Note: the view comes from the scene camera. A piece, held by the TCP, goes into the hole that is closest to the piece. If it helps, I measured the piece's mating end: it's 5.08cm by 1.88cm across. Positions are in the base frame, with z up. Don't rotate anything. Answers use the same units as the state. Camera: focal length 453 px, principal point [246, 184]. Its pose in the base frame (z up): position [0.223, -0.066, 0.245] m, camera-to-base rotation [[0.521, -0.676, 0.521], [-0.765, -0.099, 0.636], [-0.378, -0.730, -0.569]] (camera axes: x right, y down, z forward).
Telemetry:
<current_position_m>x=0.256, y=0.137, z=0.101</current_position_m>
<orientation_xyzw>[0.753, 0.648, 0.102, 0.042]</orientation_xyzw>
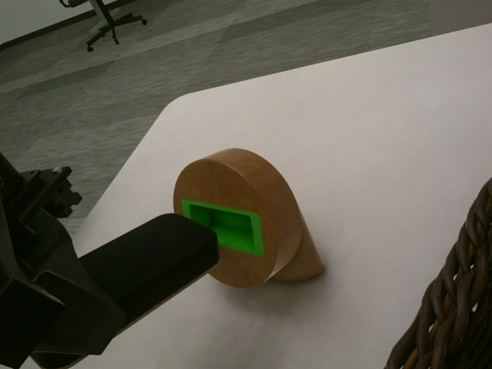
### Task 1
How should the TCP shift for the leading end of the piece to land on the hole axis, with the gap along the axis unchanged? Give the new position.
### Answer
x=0.254, y=0.139, z=0.097
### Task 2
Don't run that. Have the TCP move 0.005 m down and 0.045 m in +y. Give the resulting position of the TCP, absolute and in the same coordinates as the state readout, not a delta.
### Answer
x=0.256, y=0.182, z=0.096
